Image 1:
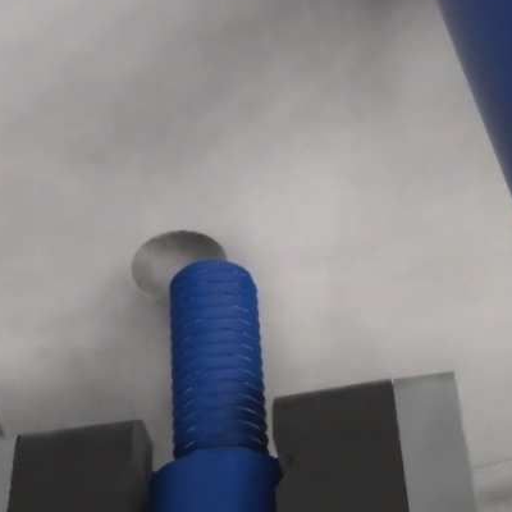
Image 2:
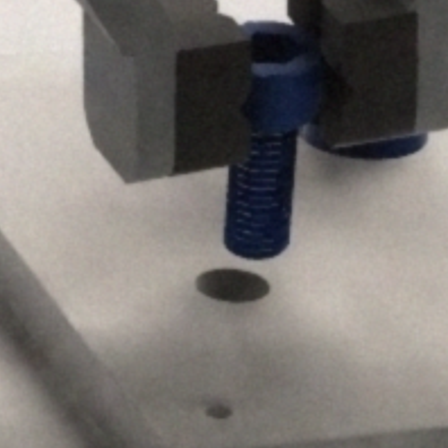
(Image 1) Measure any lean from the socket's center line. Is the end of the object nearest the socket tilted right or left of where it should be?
right
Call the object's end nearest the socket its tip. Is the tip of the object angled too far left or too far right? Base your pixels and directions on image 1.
Too far right
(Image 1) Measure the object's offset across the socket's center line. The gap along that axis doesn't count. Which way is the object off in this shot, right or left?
It's off to the right.
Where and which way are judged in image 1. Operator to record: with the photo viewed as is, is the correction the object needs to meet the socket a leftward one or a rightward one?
Leftward
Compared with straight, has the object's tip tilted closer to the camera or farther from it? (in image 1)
Closer to the camera.
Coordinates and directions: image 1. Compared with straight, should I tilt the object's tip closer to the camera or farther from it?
Farther from the camera.
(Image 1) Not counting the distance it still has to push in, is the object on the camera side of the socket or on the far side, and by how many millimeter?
On the camera side, 1.6 mm.
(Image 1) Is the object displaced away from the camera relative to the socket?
No
